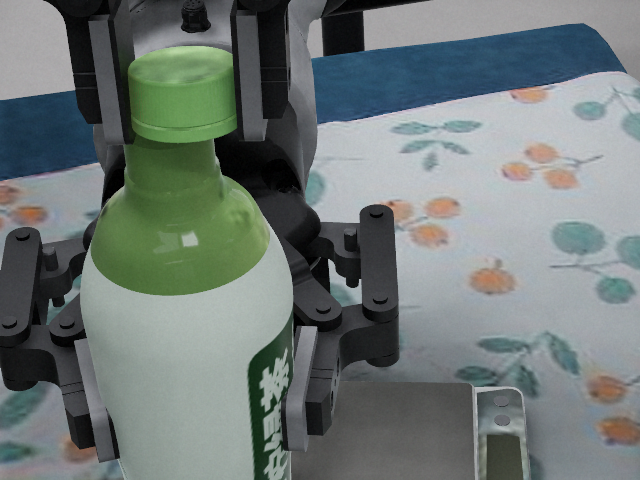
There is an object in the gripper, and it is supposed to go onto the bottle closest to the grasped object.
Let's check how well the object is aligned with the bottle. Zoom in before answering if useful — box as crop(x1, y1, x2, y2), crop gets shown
crop(60, 30, 270, 240)
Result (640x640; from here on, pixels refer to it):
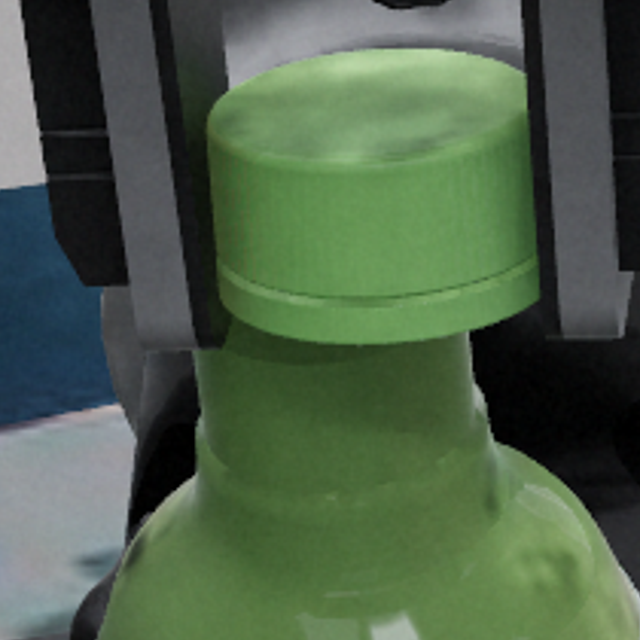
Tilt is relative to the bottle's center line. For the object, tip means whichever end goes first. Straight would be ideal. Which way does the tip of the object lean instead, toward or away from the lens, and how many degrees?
Toward the lens, 10.2°
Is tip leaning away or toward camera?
toward
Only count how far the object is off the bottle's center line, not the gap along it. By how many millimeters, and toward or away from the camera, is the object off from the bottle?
7.1 mm toward the camera.
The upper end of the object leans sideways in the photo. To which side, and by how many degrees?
Right, 1.9°
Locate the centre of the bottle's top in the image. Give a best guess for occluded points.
[324, 287]
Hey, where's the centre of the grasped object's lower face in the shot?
[389, 279]
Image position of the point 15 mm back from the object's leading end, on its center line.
[376, 120]
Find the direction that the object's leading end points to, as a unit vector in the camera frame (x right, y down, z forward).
[0.04, 0.89, 0.44]
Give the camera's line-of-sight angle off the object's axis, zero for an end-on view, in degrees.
68.2°
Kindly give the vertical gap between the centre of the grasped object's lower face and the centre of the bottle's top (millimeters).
4.5 mm
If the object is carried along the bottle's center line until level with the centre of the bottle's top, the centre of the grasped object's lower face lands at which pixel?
[394, 321]
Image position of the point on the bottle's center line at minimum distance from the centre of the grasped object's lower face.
[319, 245]
